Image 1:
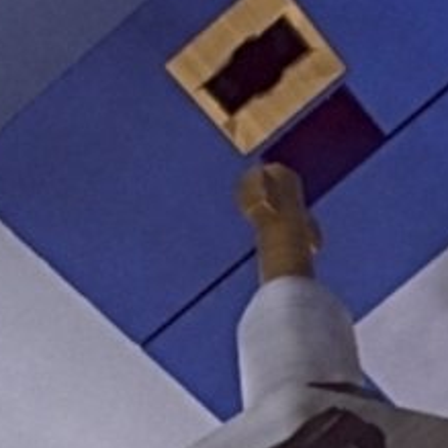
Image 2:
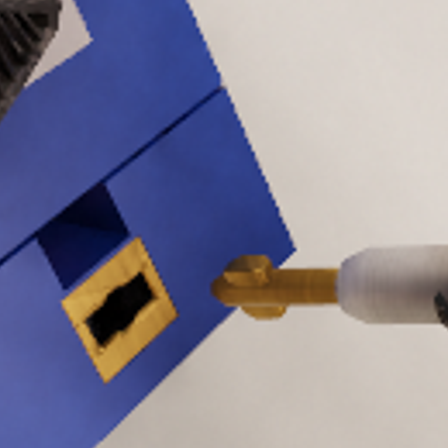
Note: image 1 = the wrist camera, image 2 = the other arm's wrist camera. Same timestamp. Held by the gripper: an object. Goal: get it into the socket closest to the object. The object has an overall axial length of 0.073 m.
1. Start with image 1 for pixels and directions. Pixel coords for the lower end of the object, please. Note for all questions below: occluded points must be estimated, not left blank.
x=273, y=172
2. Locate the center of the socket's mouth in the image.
x=258, y=67
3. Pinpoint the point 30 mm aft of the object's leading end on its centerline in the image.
x=296, y=338
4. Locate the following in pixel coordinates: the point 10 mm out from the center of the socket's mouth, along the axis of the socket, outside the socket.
x=282, y=97
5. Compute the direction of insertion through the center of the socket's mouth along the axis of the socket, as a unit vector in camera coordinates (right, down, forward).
[-0.29, -0.52, 0.81]
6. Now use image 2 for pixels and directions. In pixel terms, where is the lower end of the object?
x=214, y=288
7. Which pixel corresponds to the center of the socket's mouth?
x=122, y=309
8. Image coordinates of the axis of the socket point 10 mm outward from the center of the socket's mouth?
x=160, y=318
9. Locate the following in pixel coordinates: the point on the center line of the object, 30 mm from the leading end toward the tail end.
x=376, y=285
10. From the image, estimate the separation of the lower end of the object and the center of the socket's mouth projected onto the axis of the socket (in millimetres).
18.0 mm
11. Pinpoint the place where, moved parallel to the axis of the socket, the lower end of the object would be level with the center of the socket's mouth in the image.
x=144, y=273
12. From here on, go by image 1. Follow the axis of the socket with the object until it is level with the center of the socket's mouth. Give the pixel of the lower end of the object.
x=230, y=114
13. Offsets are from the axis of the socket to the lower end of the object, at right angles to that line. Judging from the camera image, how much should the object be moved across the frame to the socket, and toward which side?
3.7 mm toward the right
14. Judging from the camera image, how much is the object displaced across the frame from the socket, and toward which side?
3.7 mm toward the left
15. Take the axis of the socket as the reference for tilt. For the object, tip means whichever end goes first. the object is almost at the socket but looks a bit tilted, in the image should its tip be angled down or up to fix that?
its tip should be angled down.
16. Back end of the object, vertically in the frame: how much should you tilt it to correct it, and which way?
8°, up
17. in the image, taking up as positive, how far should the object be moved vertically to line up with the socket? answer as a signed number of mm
+5.9 mm
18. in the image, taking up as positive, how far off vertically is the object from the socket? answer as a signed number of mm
-5.9 mm
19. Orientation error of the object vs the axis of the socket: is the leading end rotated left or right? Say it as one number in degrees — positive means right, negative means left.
14
